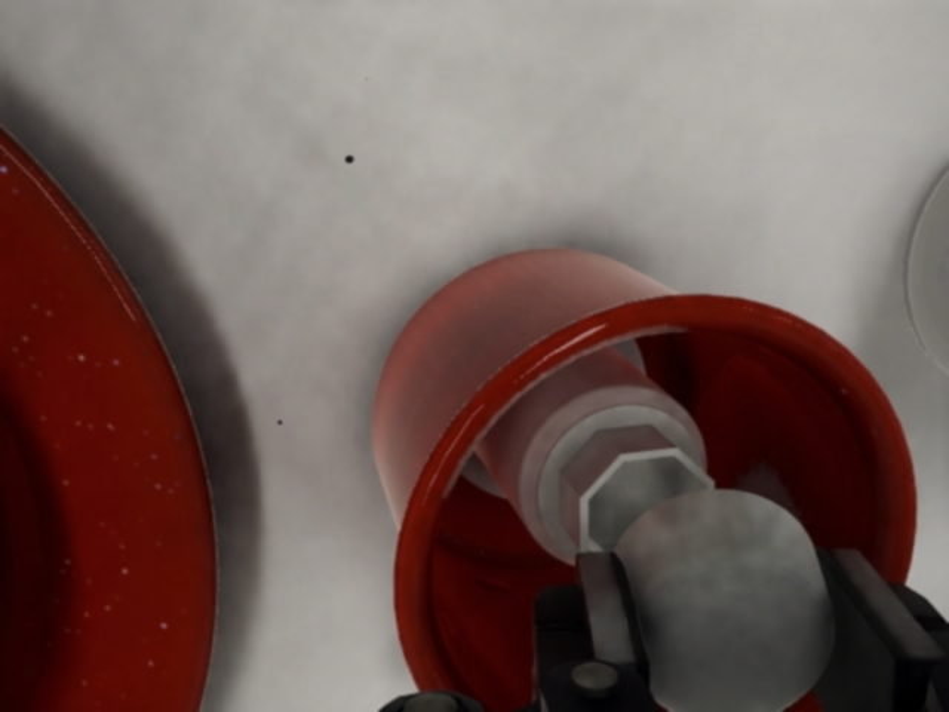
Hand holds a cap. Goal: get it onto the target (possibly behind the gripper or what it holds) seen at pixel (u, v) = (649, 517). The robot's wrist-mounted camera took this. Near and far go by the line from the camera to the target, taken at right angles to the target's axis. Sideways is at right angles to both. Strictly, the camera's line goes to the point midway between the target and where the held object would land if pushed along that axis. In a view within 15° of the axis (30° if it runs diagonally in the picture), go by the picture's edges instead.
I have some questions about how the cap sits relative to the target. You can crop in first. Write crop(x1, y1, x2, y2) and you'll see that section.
crop(500, 282, 930, 712)
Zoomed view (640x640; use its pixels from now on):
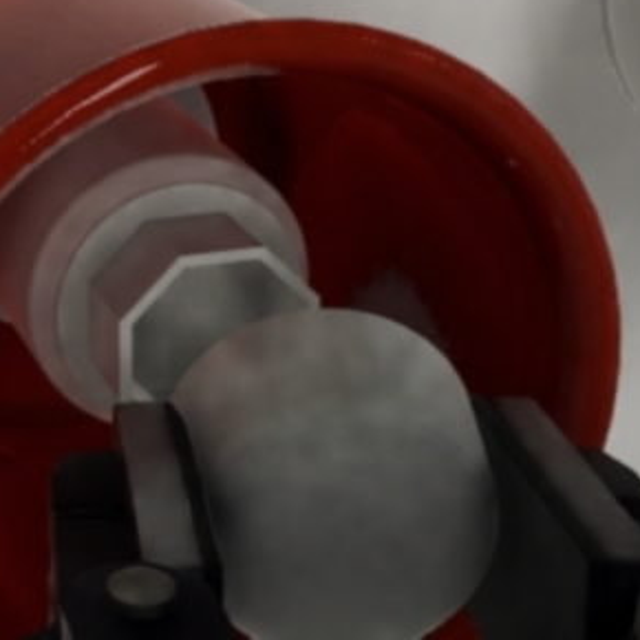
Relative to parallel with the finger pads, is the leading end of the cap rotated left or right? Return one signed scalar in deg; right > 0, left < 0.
0
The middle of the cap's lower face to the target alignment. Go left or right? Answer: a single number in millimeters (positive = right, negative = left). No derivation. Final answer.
0
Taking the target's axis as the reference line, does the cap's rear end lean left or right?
Left
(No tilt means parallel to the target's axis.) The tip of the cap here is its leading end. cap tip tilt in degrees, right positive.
15
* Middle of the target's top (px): [222, 350]
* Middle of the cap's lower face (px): [314, 445]
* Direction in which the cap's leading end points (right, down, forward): [0.02, -0.39, 0.92]
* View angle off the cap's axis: 36 degrees
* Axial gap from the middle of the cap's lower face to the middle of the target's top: 24 mm
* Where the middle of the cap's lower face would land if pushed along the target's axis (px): [225, 347]
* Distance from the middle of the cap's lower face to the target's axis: 0 mm
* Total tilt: 15 degrees
